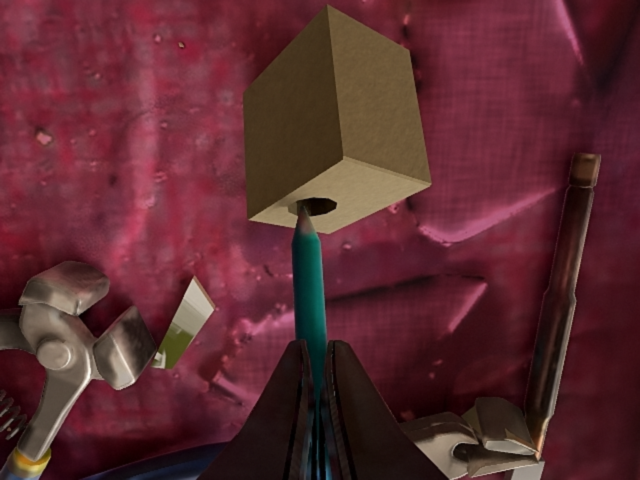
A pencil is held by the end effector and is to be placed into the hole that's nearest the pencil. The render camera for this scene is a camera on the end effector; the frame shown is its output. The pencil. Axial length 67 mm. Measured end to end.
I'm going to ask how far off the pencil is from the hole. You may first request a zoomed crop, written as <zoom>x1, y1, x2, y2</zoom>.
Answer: <zoom>220, 190, 390, 360</zoom>
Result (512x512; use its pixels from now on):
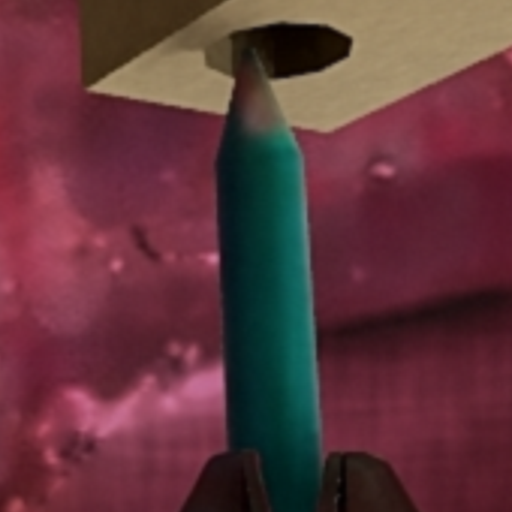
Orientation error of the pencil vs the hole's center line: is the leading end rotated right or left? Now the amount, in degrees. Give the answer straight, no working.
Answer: 1.2° right
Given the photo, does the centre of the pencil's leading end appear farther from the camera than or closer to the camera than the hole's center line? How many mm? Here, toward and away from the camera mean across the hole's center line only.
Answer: 3.0 mm closer
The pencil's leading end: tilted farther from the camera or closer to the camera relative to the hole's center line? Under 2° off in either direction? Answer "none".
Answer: none
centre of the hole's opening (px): (278, 52)
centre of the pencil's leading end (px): (248, 49)
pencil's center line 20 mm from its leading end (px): (262, 299)
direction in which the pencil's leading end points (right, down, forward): [-0.06, -0.95, 0.31]
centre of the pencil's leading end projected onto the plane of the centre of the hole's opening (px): (248, 40)
